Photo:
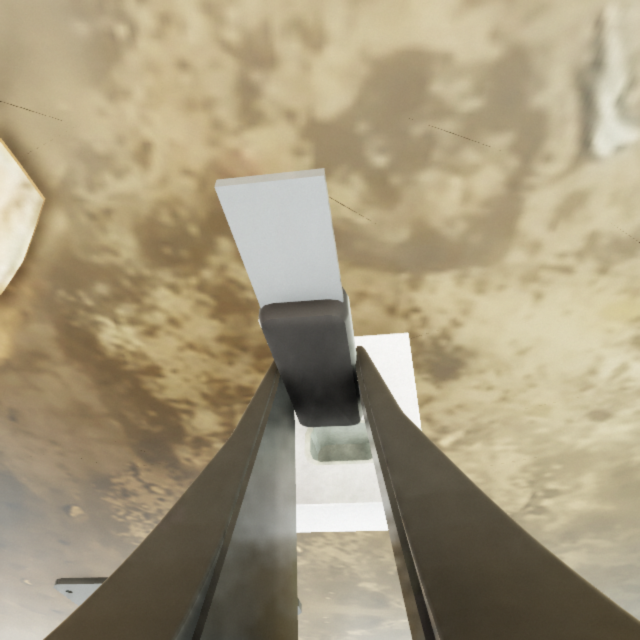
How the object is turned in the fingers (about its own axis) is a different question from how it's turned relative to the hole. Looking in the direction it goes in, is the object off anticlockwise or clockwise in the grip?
clockwise
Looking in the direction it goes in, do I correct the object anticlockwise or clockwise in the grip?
anticlockwise
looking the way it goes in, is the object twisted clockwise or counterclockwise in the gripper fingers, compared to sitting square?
clockwise
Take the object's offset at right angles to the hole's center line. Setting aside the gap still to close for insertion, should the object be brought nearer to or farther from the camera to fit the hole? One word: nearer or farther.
nearer
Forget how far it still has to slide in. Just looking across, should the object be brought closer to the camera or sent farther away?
closer
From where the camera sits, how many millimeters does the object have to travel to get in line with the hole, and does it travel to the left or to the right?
1.5 mm, to the right
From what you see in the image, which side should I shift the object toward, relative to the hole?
The right
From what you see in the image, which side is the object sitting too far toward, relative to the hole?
The left
